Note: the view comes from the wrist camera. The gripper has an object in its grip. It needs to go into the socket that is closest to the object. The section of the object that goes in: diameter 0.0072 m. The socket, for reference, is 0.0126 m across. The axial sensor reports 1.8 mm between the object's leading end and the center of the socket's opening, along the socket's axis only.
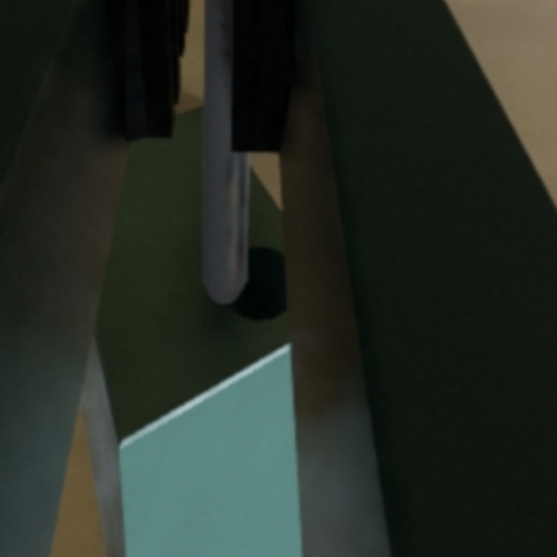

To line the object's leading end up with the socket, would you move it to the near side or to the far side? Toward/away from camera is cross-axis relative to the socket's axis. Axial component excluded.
far side
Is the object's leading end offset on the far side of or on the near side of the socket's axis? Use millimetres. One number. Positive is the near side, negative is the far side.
2
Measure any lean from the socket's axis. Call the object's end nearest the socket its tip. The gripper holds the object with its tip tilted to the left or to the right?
The tip is tilted to the left.
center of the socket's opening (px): [259, 281]
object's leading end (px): [224, 288]
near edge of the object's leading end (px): [224, 308]
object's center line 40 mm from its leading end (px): [227, 44]
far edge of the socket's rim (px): [257, 246]
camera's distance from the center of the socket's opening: 12.3 cm
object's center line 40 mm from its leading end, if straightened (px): [212, 44]
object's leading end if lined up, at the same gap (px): [259, 270]
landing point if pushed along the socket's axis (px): [224, 298]
